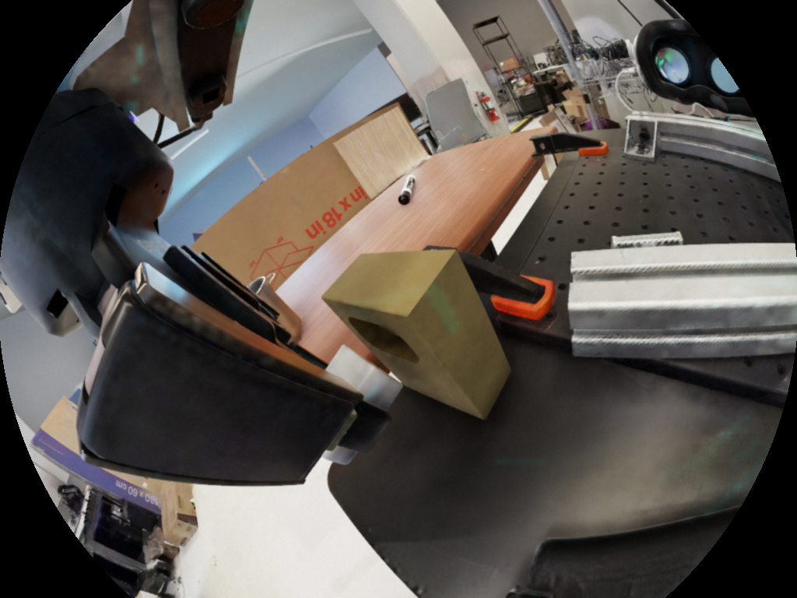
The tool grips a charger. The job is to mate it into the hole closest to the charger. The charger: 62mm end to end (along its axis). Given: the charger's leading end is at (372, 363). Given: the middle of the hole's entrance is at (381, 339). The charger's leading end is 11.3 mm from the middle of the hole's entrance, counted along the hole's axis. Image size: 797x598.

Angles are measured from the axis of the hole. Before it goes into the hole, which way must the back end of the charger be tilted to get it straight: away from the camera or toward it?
The back end must be tilted 11° toward the camera.

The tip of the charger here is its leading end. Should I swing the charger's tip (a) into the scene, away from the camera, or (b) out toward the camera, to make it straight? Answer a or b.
a
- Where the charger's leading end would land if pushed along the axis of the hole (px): (385, 345)

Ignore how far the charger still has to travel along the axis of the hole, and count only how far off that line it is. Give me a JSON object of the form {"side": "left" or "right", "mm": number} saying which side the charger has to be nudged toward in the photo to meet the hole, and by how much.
{"side": "left", "mm": 3.2}

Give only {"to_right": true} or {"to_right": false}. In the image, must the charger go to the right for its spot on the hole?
{"to_right": false}
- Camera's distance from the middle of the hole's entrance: 13.3 cm

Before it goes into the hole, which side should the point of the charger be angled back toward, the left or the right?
It should be angled back toward the right.

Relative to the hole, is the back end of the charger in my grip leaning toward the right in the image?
Yes
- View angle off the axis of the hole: 75 degrees
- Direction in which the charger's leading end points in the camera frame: [0.55, -0.80, 0.23]

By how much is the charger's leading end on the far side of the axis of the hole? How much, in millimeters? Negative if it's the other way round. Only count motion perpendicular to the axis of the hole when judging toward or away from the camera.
+5.0

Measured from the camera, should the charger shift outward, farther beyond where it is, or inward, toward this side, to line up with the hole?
Inward
